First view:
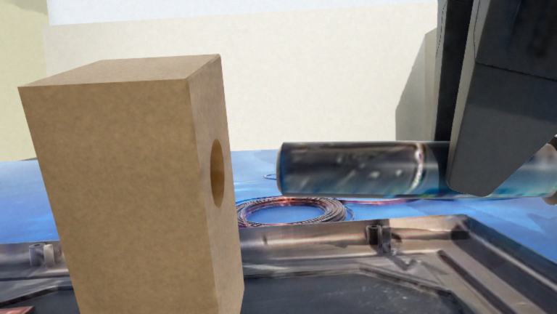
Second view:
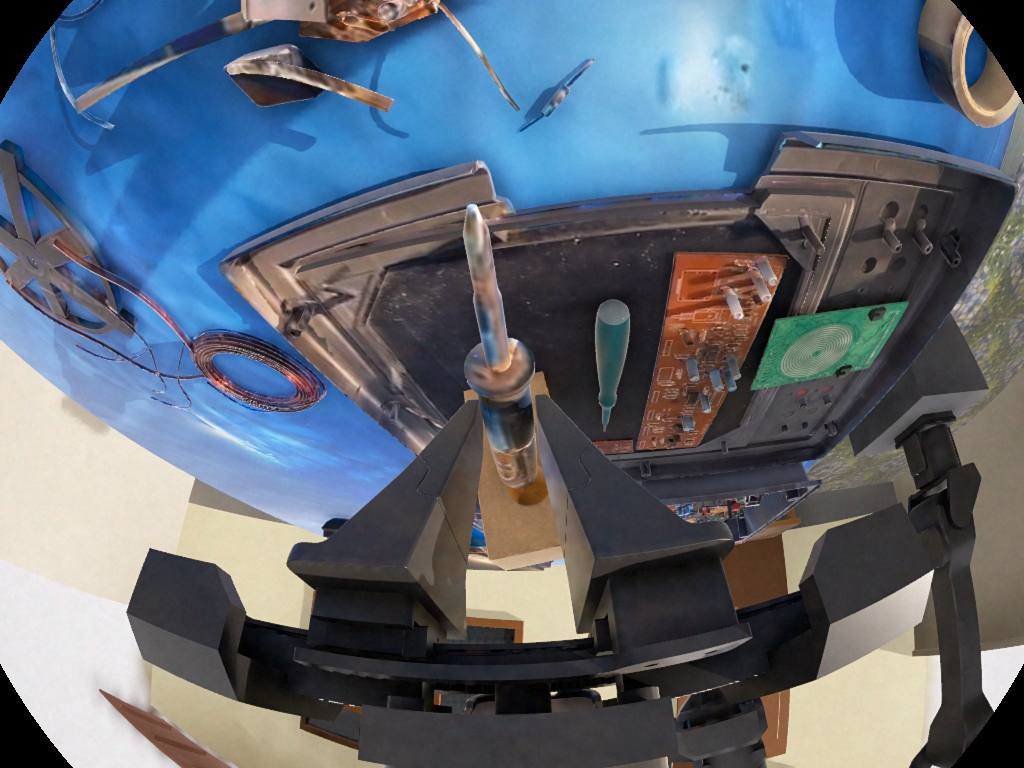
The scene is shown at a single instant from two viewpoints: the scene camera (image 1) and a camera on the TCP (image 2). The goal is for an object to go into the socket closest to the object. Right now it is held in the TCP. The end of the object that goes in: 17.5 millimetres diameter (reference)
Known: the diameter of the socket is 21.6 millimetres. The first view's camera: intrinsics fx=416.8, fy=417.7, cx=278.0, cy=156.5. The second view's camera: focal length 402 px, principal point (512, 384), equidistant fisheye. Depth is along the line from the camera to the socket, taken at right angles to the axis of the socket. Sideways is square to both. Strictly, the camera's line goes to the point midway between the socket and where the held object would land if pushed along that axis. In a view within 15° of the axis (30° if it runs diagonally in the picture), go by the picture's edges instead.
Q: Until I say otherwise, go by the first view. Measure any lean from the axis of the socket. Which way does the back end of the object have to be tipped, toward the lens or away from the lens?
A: Away from the lens

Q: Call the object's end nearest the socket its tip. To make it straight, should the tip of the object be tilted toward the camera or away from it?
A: The tip should be tilted 6° toward the camera.

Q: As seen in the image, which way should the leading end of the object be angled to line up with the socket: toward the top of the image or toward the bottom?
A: bottom

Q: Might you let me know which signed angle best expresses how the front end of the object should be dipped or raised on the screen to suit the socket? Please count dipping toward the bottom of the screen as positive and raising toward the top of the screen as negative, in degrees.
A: +2°

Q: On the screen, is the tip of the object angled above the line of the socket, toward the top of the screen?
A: Yes

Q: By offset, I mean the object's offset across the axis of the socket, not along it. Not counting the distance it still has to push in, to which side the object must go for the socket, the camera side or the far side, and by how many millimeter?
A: To the camera side, 1.8 mm.

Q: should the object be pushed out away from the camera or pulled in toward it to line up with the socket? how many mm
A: pulled in toward the camera, 1.8 mm

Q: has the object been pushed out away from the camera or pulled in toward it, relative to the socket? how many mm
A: pushed out away from the camera, 1.8 mm
